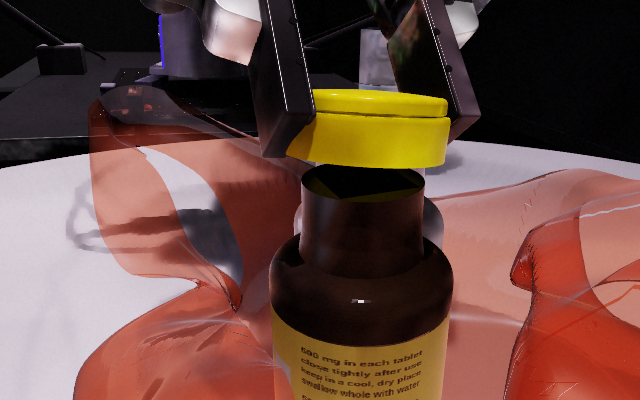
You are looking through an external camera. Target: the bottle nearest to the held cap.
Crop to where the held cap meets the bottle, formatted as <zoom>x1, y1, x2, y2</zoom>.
<zoom>270, 30, 530, 290</zoom>
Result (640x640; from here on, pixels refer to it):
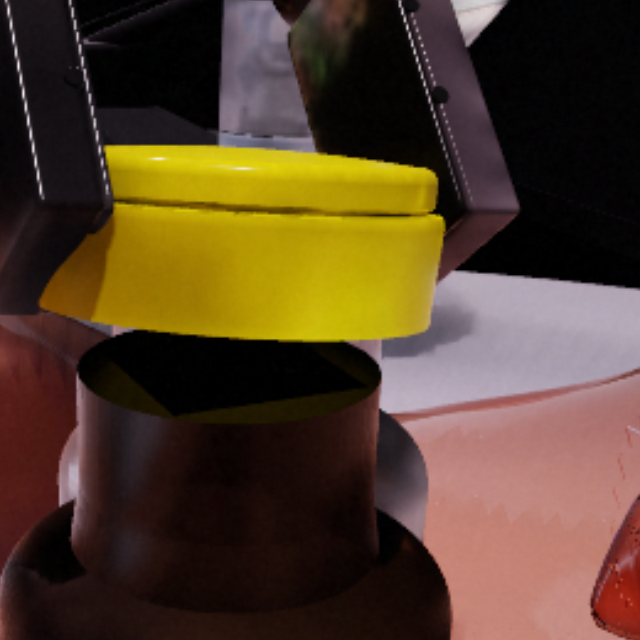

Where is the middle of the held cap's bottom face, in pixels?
x=230, y=309

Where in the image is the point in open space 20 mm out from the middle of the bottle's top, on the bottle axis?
x=234, y=173

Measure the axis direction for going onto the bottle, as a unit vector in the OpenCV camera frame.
[0.00, 0.93, 0.38]

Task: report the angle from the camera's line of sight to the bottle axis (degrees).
70.2

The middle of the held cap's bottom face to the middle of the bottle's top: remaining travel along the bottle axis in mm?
6.1 mm

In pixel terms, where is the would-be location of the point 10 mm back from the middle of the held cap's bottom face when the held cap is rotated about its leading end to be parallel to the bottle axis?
x=232, y=212

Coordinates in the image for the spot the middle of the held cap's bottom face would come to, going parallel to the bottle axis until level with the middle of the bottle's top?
x=228, y=365

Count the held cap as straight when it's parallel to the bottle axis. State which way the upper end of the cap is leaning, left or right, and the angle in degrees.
Right, 2.5 degrees

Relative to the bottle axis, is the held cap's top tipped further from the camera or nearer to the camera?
Further

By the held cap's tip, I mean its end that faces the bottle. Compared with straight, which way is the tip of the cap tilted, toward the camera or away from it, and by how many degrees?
Toward the camera, 10.2°
